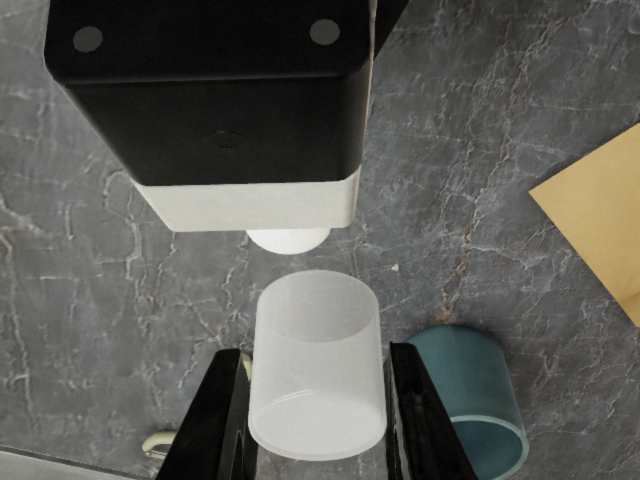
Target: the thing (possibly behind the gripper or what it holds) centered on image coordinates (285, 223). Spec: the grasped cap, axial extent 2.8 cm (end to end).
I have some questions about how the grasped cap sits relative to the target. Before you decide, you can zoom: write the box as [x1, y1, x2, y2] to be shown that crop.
[180, 160, 500, 480]
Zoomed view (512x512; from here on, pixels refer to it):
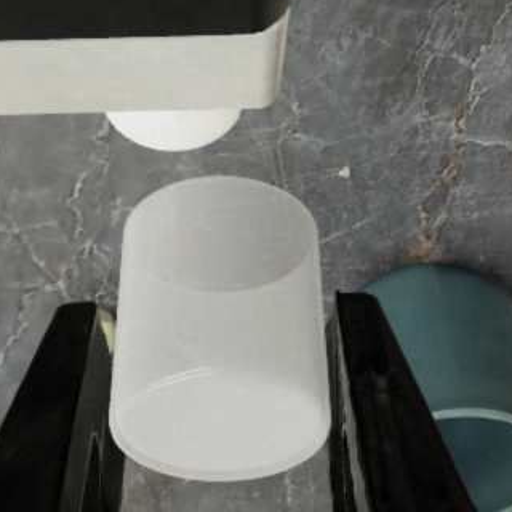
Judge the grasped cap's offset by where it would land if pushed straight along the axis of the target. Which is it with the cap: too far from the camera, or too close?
Too close to the camera, 0.6 mm.
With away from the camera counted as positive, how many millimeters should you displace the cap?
0.6 mm
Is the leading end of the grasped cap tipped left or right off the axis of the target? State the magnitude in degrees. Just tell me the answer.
1° left
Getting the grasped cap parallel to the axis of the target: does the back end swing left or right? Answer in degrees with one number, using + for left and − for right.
1
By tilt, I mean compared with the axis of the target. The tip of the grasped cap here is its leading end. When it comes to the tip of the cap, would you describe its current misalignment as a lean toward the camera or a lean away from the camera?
Toward
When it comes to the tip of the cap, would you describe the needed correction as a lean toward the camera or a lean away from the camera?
Away
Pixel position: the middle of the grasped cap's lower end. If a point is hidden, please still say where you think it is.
(220, 238)
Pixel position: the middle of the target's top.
(168, 102)
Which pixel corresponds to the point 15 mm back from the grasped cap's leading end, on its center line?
(220, 337)
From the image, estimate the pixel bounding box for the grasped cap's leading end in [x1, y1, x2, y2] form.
[123, 174, 317, 294]
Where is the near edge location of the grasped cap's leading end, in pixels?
(225, 174)
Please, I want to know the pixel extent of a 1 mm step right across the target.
6.5
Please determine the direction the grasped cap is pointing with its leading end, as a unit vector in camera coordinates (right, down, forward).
[0.00, -0.72, 0.69]
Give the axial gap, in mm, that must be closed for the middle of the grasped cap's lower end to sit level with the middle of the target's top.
30.2 mm
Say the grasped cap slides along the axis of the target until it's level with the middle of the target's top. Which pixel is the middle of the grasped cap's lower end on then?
(221, 101)
